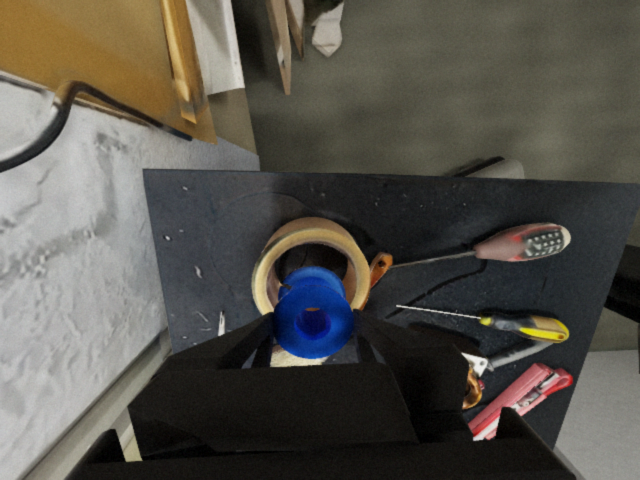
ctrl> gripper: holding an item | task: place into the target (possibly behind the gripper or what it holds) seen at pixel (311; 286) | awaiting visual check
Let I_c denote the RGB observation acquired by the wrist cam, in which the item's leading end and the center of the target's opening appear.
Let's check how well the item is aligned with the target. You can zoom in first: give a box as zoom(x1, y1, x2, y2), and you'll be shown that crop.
zoom(170, 150, 370, 350)
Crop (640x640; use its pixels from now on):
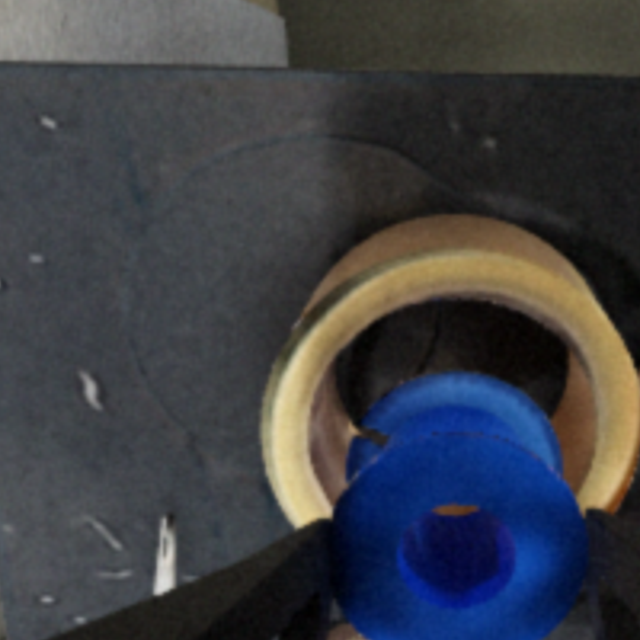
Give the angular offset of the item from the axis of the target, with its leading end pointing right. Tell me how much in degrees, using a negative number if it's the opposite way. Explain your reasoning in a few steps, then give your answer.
Leading end at [454, 471]
30 mm back along its center line: [455, 545]
If it were straight, that would be at [455, 549]
The difference has a component of 0.0 px right
At about 5.12 px/mm, that's 0.0 / 5.12 = 0.0 mm
Its tail end leans asin(0.0 / 30) = 0° that way
So: 0
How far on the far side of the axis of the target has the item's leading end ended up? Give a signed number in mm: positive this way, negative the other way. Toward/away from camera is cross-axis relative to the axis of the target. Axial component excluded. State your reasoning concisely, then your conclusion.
Leading end at [454, 471], target at [452, 437]
Gap along the axis ≈ 29.0 mm
Pushed straight in, it lands at [453, 416]
Its miss has a component of 20.7 px towards the camera
Scale that way ≈ 3.36 px/mm
Offset = 20.7 / 3.36 = 6.2 mm
So: -6.2
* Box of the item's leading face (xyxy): [346, 370, 561, 565]
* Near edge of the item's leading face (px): [453, 369]
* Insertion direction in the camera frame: [-0.04, -0.28, 0.96]
